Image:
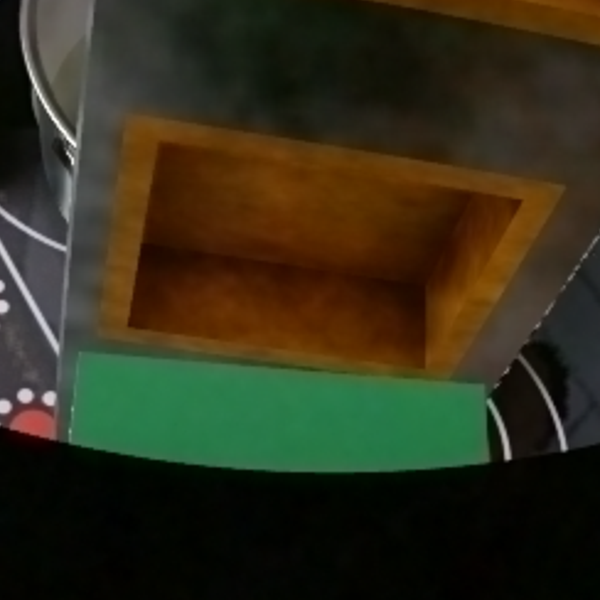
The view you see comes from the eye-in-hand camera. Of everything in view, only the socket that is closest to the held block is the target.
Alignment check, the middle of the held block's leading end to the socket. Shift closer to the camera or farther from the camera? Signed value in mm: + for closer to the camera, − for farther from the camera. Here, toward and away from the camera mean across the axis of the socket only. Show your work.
Leading end at (264, 445), socket at (308, 268)
Gap along the axis ≈ 25.2 mm
Pushed straight in, it lands at (278, 246)
Its miss has a component of 20.6 px closer to the camera
Scale that way ≈ 4.82 px/mm
Offset = 20.6 / 4.82 = 4.3 mm
=> -4.3

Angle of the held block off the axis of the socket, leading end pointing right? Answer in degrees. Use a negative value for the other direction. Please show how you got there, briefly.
Leading end at (264, 445)
10 mm back along its center line: (260, 535)
If it were straight, that would be at (257, 533)
The difference has a component of 2.4 px right
At about 9.87 px/mm, that's 2.4 / 9.87 = 0.2 mm
Its back end leans asin(0.2 / 10) = 1° that way, so its leading end points left
=> -1

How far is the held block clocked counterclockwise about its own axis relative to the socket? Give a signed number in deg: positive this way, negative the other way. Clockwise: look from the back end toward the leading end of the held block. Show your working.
Across its leading end, its midline runs from (82, 430) to (441, 457)
Matched to the socket, that would run from (83, 425) to (438, 462)
So it's rolled about 4° counterclockwise
=> 4

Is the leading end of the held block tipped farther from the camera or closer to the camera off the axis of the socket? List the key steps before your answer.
Leading end at (264, 445)
10 mm back along its center line: (260, 535)
If it were straight, that would be at (257, 533)
The difference has a component of 2.0 px farther from the camera
At about 3.64 px/mm, that's 2.0 / 3.64 = 0.5 mm
Its back end leans asin(0.5 / 10) = 3° that way, so its leading end points closer to the camera
=> Closer

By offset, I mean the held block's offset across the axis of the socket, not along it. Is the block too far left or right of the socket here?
left

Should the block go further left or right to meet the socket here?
right

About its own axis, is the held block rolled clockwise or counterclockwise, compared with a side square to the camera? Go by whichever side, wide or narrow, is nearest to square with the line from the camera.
Clockwise
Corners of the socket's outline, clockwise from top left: (158, 140), (523, 199), (426, 369), (127, 327)
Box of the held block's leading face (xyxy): [78, 351, 485, 515]
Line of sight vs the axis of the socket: 56 degrees
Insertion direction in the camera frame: [0.06, -0.84, 0.54]
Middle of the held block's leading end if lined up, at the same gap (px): (297, 464)
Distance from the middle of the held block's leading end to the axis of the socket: 5.6 mm
